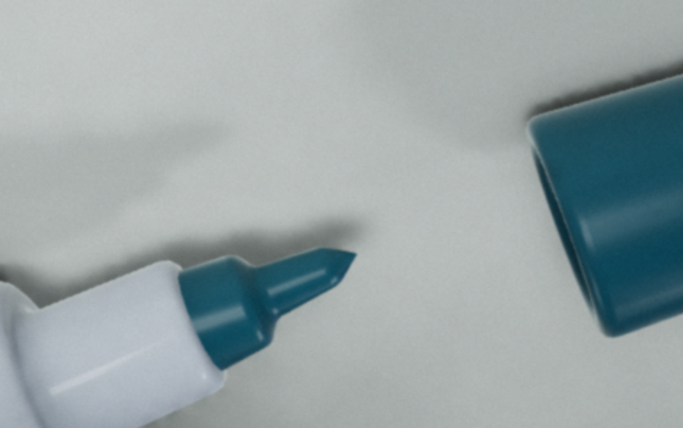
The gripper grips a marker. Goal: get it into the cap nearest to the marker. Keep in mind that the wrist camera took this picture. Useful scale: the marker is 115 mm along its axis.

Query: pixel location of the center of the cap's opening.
(562, 229)
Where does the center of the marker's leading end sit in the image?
(357, 253)
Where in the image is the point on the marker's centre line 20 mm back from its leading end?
(101, 363)
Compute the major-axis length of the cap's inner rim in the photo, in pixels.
170 px
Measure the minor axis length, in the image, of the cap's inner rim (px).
9 px
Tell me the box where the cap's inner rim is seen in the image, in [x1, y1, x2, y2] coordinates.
[533, 150, 591, 310]
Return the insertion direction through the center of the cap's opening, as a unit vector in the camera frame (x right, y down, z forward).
[0.92, -0.33, -0.22]
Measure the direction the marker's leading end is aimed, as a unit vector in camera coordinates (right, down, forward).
[0.89, -0.41, -0.21]
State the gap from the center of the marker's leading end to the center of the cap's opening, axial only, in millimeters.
13.6 mm
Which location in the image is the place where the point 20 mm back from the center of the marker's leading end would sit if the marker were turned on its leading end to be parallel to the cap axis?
(92, 340)
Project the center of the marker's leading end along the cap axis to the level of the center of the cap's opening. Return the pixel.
(549, 191)
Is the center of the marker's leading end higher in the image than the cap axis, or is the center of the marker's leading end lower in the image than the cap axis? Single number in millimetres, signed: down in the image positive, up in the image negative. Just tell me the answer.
-2.8
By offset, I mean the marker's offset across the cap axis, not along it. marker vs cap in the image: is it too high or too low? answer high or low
high
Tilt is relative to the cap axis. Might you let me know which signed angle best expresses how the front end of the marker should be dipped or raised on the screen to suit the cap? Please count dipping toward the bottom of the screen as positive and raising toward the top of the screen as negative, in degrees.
+5°
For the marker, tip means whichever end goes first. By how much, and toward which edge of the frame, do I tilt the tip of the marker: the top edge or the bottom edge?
5° toward the bottom edge
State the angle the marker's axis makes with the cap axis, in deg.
5 degrees
